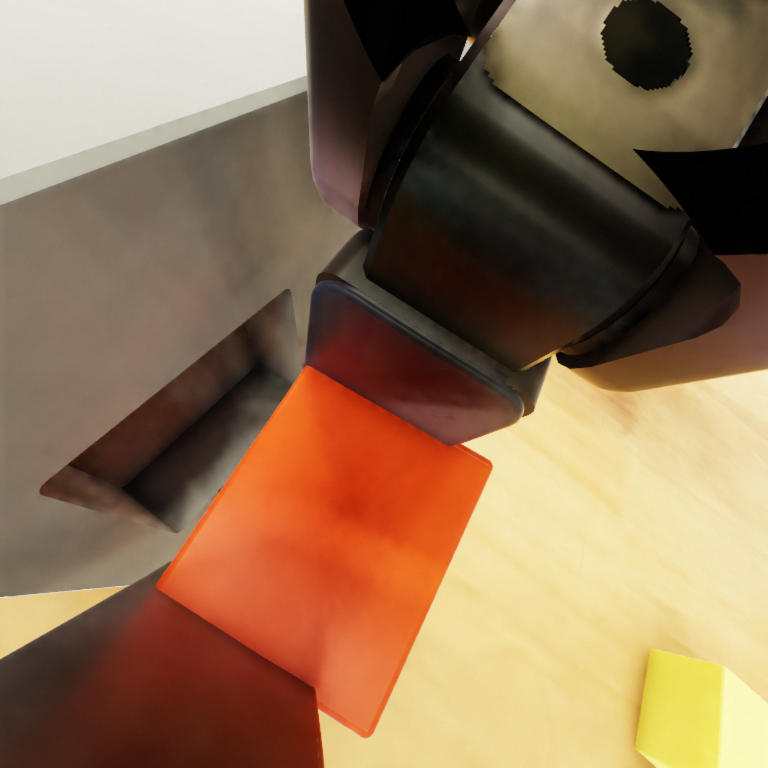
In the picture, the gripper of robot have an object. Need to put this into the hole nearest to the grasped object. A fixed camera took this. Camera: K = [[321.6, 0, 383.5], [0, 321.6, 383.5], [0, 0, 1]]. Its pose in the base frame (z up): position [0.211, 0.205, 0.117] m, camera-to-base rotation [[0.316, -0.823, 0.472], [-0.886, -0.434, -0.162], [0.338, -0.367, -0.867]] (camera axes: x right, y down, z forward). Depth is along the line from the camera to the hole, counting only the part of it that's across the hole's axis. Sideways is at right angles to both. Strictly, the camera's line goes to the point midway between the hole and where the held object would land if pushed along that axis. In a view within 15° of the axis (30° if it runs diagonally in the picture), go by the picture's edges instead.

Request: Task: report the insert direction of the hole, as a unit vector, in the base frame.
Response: [0.24, 0.95, -0.21]

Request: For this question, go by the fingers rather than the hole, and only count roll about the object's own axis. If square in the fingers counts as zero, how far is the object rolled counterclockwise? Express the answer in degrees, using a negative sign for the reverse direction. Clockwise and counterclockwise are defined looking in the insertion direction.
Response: 9
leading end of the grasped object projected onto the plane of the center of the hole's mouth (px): (231, 435)

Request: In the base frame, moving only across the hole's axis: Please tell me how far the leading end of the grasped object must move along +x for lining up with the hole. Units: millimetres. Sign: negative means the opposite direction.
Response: 1.1
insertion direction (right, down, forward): [-0.83, -0.53, 0.15]
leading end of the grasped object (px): (273, 466)
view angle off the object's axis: 77°

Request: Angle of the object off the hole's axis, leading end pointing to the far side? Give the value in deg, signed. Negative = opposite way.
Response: -3

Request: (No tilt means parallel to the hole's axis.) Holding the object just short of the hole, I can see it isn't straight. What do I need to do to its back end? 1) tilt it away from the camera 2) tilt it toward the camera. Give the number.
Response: 2

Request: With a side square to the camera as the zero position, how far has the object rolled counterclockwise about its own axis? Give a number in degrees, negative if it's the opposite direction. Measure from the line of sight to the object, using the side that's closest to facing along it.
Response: 7

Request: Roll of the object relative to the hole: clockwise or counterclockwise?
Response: counterclockwise

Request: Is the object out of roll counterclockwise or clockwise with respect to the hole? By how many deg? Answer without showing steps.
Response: 15° counterclockwise

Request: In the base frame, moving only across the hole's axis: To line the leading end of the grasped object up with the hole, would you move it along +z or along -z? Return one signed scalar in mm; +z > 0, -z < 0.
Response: 3.8
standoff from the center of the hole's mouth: 9.3 mm

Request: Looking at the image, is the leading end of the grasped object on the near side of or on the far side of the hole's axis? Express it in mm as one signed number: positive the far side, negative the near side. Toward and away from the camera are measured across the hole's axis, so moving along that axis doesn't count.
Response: 3.7

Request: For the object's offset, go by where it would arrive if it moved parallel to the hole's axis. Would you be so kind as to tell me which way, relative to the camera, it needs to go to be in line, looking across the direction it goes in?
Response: Toward the camera

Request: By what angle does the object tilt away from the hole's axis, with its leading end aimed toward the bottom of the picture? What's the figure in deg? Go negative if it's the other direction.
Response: 4

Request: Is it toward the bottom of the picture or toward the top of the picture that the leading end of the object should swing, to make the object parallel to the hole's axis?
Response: up

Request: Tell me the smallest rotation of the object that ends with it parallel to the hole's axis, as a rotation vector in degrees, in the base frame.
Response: [-2, 0, -4]
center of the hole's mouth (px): (229, 423)
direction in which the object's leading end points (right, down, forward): [-0.87, -0.49, 0.08]
